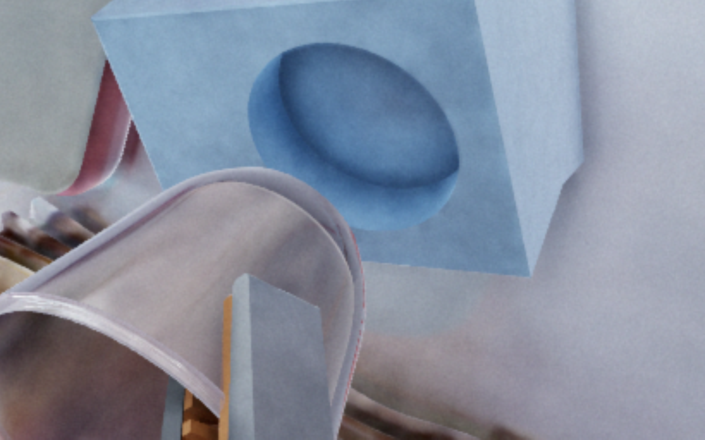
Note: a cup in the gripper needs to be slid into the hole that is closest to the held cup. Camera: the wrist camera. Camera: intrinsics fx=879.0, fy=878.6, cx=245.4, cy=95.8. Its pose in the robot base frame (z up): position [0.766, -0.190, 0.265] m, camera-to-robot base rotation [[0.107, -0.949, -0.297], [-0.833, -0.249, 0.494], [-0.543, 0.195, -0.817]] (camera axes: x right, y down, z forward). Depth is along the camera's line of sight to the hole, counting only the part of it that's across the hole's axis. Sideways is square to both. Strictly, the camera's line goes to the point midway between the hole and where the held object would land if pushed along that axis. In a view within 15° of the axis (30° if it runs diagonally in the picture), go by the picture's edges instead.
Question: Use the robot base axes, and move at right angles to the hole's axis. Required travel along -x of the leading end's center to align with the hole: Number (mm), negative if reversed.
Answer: -4
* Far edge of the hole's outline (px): (304, 205)
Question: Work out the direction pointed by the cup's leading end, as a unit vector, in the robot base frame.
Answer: [0.32, 0.08, -0.94]
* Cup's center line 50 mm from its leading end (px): (157, 407)
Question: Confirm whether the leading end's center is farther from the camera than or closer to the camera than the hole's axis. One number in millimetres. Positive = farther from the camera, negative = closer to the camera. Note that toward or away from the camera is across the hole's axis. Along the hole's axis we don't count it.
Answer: 5
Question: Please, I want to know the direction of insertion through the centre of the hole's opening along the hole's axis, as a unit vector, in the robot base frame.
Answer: [0.33, 0.10, -0.94]
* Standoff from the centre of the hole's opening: 33 mm
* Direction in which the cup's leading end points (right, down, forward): [0.48, -0.51, 0.72]
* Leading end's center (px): (280, 237)
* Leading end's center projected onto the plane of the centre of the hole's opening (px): (337, 153)
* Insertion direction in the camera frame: [0.46, -0.52, 0.72]
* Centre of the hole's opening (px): (347, 141)
